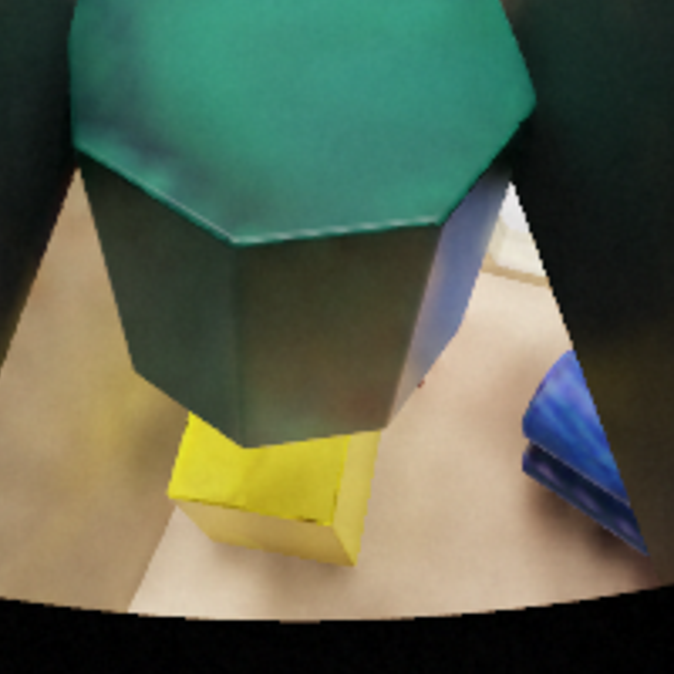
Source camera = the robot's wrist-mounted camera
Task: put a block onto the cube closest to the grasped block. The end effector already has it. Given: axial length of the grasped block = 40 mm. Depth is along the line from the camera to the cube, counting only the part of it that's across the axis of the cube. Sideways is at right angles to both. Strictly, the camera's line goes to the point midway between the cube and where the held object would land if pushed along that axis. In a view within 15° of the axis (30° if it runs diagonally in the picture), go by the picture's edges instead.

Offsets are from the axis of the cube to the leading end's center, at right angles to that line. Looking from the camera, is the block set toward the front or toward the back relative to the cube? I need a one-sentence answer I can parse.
It is set toward the front.

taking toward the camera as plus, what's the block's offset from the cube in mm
+13.5 mm

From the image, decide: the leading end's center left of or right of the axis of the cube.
right

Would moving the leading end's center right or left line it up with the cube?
left

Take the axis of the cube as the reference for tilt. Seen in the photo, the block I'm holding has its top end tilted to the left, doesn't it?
No
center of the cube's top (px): (266, 427)
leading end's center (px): (289, 292)
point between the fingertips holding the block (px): (286, 3)
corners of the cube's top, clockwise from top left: (208, 340), (365, 359), (332, 526), (163, 496)
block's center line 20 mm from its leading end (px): (292, 191)
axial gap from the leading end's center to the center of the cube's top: 59.3 mm
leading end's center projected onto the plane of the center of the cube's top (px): (359, 462)
